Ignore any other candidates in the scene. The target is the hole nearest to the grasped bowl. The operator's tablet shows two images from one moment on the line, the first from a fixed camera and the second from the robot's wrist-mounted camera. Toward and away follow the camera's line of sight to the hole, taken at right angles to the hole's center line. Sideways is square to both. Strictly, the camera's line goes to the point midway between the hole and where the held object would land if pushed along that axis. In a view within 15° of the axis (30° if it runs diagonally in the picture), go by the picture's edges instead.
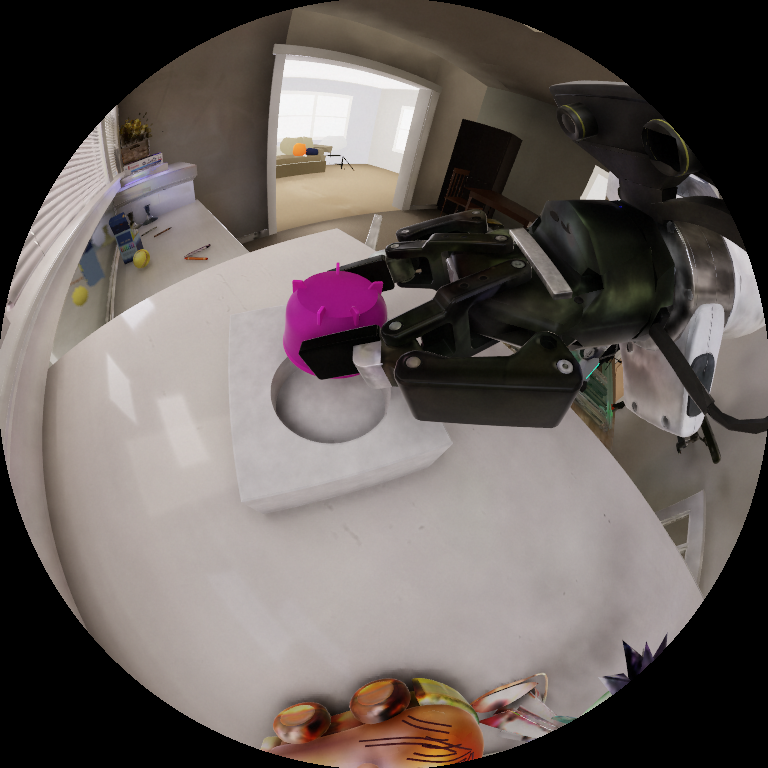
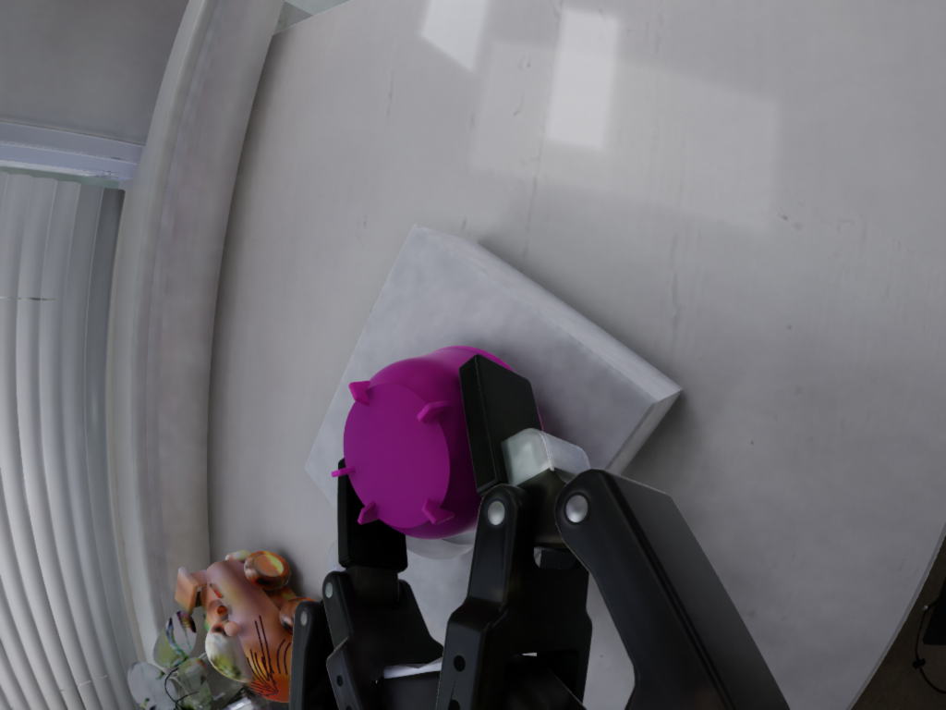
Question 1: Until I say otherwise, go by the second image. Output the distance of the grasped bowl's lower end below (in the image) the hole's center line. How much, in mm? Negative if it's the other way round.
-8.1
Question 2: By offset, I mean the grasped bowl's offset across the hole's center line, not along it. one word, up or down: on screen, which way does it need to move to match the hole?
down
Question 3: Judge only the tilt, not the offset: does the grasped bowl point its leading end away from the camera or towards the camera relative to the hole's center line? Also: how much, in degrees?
0°
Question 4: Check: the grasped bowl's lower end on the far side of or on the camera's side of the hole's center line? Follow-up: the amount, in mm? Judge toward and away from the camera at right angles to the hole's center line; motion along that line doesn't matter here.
Camera's side, 27.9 mm
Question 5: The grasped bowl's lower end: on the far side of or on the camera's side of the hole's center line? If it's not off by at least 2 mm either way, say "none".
Camera's side
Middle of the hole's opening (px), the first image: [330, 386]
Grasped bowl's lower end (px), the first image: [335, 336]
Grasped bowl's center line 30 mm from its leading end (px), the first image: [337, 294]
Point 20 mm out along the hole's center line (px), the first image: [331, 362]
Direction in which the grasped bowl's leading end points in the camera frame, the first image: [-0.16, 0.57, 0.80]
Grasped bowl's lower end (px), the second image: [460, 440]
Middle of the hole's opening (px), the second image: [420, 477]
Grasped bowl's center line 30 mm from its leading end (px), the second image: [395, 456]
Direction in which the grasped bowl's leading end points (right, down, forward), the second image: [0.57, -0.01, 0.82]
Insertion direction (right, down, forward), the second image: [0.56, -0.02, 0.83]
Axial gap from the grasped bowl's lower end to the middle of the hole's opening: 7.3 mm
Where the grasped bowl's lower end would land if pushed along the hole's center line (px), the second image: [473, 436]
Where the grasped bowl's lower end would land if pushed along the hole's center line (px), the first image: [334, 345]
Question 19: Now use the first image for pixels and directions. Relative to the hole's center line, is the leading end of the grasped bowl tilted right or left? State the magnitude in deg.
Right, 1°
